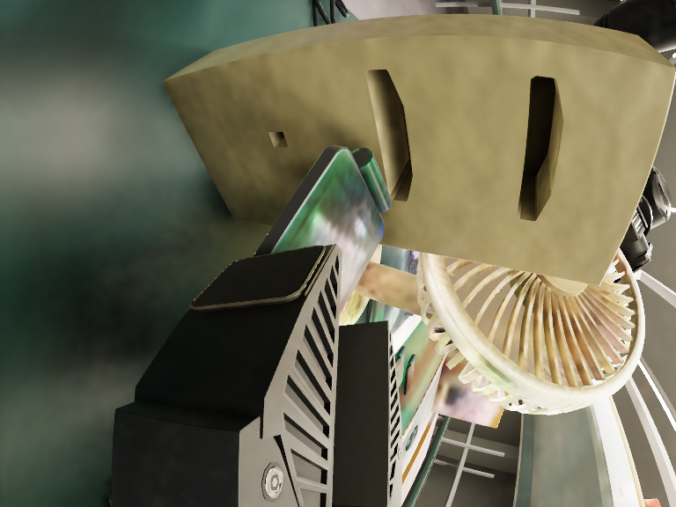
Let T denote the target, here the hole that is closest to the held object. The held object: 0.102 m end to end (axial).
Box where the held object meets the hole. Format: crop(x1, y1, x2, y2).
crop(230, 20, 500, 290)
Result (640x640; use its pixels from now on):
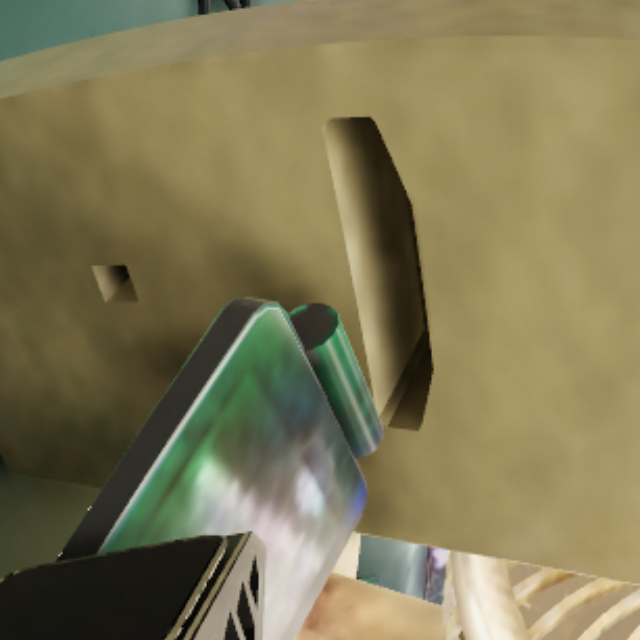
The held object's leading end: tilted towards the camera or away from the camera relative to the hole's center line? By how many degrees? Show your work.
If it were straight, the held object would be seen about 42° from end-on
It's seen about 61° from end-on
Its back end leans 61 - 42 = 19° away from the camera, so its leading end points towards the camera
So: Towards, 19°
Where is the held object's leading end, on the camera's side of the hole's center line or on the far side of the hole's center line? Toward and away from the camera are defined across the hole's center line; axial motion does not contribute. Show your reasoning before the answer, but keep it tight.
Leading end at [348, 363], hole at [388, 289]
Gap along the axis ≈ 3.8 mm
Pushed straight in, it lands at [356, 349]
Its miss has a component of 67.1 px away from the camera
Scale that way ≈ 5.28 px/mm
Offset = 67.1 / 5.28 = 12.7 mm
So: Far side
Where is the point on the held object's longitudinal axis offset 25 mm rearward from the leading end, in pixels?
[266, 501]
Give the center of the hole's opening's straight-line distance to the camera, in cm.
11.6 cm
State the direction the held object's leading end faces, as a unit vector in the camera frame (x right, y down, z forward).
[0.49, -0.84, 0.25]
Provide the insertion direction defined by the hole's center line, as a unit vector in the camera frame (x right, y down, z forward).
[0.42, -0.73, 0.54]
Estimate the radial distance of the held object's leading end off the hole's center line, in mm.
12.7 mm
